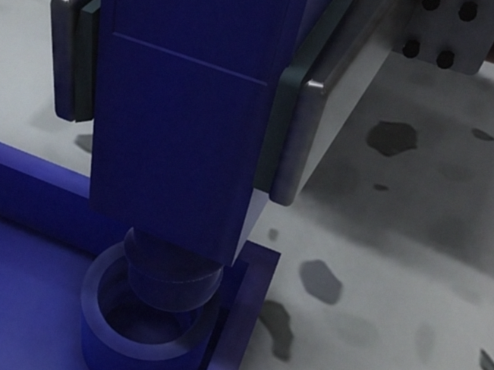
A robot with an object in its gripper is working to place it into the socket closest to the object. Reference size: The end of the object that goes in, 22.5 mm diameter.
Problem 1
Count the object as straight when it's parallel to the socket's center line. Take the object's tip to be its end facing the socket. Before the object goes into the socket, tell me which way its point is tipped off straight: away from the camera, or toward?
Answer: Toward
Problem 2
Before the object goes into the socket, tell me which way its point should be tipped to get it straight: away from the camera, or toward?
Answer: Away
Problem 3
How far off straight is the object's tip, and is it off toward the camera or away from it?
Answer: 13°, toward the camera
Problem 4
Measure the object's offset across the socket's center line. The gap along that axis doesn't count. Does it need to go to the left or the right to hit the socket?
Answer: left
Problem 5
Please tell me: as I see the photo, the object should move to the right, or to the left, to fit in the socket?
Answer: To the left
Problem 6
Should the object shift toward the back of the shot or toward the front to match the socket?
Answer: Toward the front
